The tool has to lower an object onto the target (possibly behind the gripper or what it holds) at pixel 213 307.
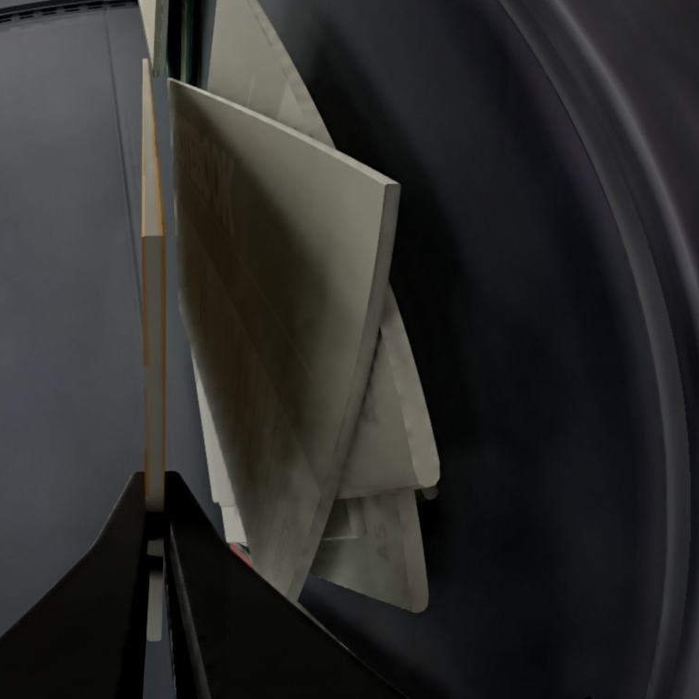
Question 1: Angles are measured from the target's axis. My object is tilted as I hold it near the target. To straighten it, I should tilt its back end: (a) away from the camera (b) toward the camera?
b
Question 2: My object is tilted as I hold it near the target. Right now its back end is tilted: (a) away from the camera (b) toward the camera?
a
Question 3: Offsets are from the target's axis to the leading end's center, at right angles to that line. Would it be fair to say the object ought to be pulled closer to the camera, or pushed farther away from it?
pushed
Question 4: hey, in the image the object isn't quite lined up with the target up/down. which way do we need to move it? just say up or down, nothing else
down
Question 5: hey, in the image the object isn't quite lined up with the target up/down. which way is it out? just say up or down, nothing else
up
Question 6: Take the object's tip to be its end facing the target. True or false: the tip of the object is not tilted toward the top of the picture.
True
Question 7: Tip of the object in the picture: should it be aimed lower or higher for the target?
higher
